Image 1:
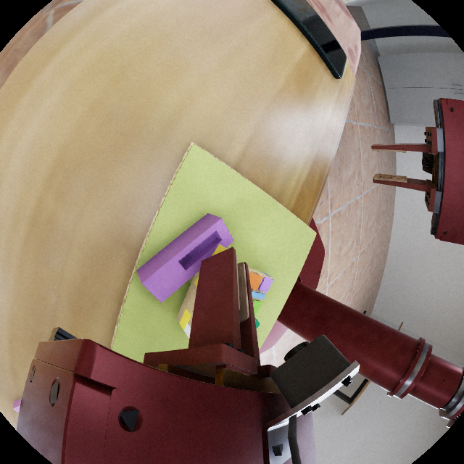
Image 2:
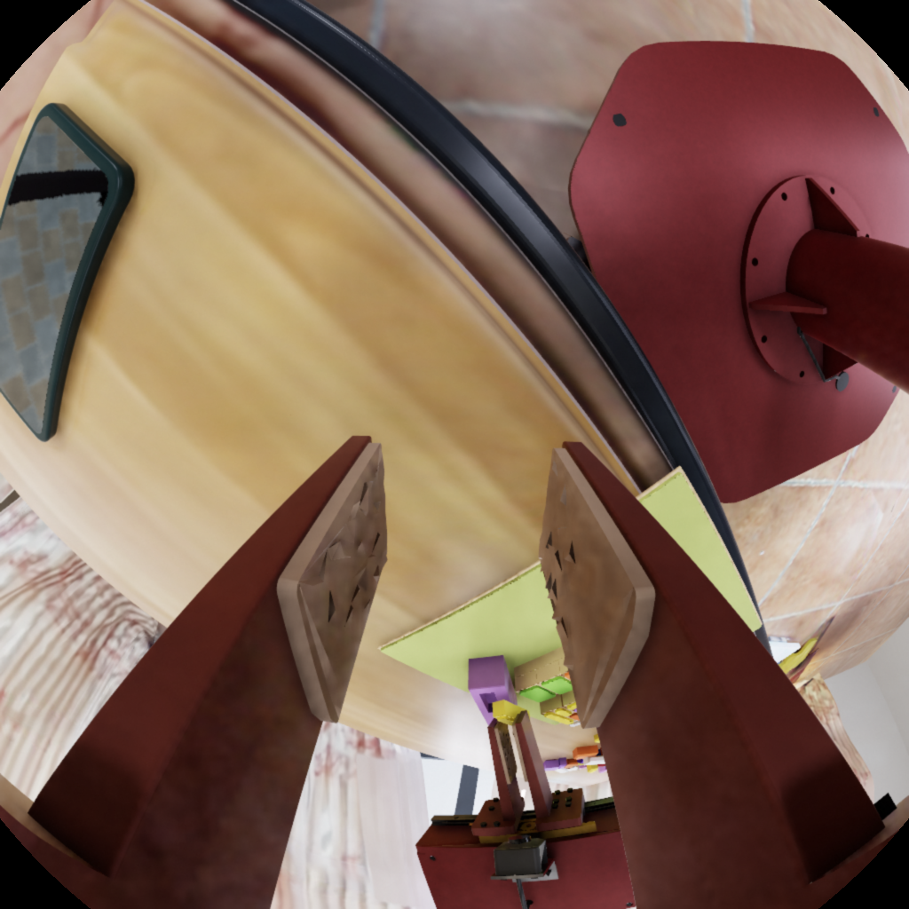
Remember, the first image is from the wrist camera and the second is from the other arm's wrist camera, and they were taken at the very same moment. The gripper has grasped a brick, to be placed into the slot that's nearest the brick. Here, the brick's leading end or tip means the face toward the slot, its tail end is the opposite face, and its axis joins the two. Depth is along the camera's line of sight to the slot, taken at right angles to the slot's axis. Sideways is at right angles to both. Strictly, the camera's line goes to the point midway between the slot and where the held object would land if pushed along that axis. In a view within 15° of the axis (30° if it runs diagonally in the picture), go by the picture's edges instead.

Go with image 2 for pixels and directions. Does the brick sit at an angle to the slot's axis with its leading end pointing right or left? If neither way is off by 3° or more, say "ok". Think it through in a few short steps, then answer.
Leading end at (511, 707)
10 mm back along its center line: (512, 722)
If it were straight, that would be at (512, 721)
The difference has a component of 0.4 px right
At about 1.69 px/mm, that's 0.4 / 1.69 = 0.2 mm
Its tail end leans asin(0.2 / 10) = 1° that way, so its leading end points left
=> ok
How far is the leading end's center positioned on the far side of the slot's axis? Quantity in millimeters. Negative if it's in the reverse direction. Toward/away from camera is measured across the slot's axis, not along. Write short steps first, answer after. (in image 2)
Image 2: leading end at (511, 707), slot at (491, 703)
Image 1: leading end at (210, 266), slot at (201, 250)
Let g be the gap along the axis, d the offset away from image 2's camera, and s the offset to the right in image 2
s ≈ 12.3 mm
In image 2 it looks 3.1 mm out along the axis: 0.92 g + 0.38 d - 0.01 s = 3.1
In image 1 it looks 4.9 mm across the axis (down is positive): 0.91 d + 0.41 s = 4.9
Solving: g = 3.6 mm, d = -0.2 mm
=> -0.2
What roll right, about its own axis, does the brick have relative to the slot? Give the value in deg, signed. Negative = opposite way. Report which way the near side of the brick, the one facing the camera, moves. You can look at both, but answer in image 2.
-22
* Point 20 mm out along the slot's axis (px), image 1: (215, 260)
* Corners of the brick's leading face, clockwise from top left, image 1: (219, 244), (227, 248), (202, 286), (193, 282)
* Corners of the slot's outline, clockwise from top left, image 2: (478, 693), (494, 692), (502, 711), (488, 712)
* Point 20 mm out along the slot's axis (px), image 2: (491, 732)
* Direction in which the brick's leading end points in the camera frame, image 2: [0.00, -0.58, 0.82]
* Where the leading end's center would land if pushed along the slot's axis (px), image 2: (511, 702)
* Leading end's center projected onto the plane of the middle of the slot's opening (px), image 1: (208, 264)
